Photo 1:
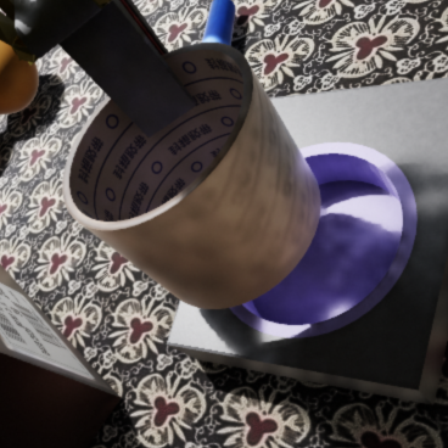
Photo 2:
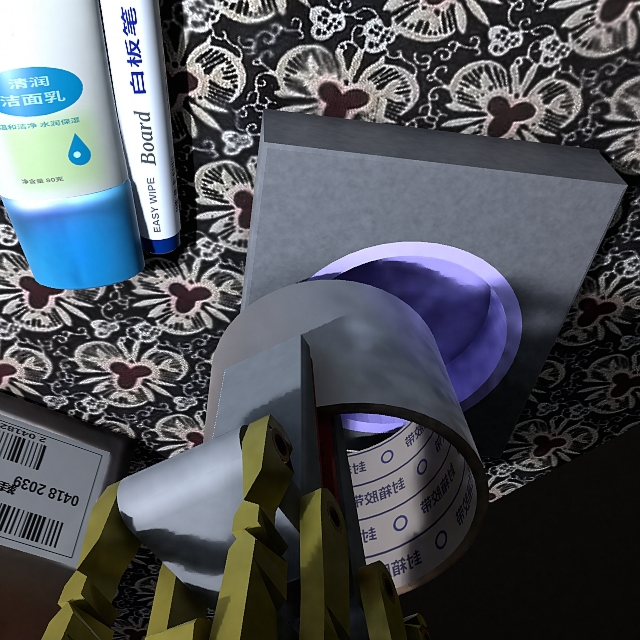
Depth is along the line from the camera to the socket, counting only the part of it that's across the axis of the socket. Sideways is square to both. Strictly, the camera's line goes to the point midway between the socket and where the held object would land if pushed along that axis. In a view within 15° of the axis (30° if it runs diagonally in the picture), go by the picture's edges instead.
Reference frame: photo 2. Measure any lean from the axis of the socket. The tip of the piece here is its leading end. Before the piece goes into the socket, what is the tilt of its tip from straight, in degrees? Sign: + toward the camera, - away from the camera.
-5.3°
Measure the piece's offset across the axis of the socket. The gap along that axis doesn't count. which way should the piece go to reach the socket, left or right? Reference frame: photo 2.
right
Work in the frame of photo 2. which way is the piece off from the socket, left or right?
left
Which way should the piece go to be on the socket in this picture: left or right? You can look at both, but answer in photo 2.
right
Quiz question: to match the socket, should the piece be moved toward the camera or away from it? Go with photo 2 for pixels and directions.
Away from it
